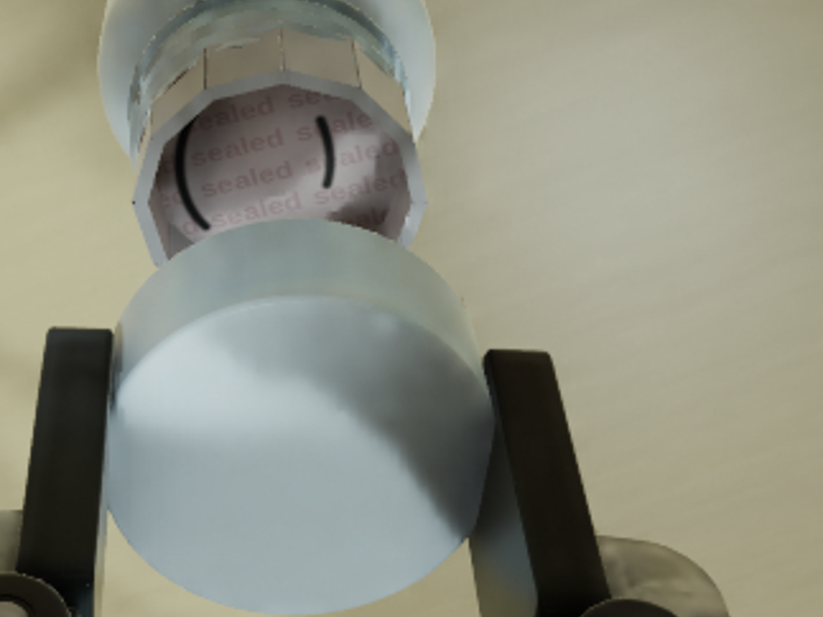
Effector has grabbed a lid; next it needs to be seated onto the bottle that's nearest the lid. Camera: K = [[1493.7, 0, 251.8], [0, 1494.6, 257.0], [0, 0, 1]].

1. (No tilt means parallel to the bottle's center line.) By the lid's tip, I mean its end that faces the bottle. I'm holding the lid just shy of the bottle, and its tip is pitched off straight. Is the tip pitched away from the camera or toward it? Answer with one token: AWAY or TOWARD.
AWAY
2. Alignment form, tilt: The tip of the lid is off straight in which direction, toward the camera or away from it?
The tip is off straight by 3° away from the camera.
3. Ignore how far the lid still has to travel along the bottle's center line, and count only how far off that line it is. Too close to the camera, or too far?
Too far.
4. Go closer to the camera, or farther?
Closer.
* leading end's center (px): (292, 380)
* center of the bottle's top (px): (280, 203)
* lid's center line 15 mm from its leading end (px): (298, 458)
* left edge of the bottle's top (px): (133, 213)
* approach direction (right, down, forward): [-0.02, -0.55, 0.83]
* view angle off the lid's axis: 35 deg
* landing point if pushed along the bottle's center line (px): (284, 259)
